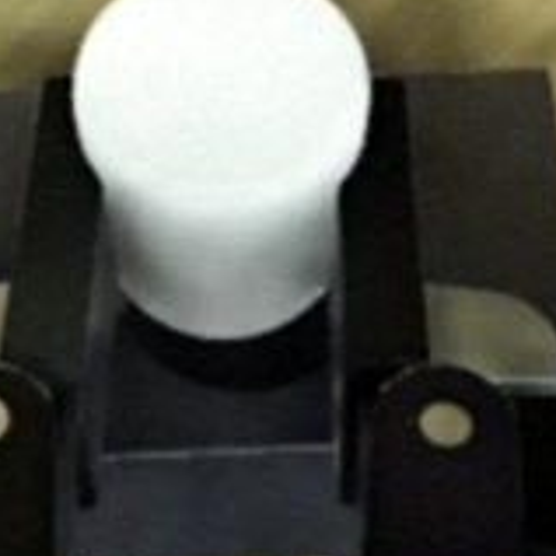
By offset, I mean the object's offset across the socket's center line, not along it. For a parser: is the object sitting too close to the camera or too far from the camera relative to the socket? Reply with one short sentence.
It is too far from the camera.
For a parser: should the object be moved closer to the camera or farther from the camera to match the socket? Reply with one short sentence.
It should be moved closer to the camera.
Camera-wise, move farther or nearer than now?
Nearer
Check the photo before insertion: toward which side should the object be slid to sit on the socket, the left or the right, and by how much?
The right, 2.1 mm
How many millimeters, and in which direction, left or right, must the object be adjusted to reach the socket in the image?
2.1 mm, right
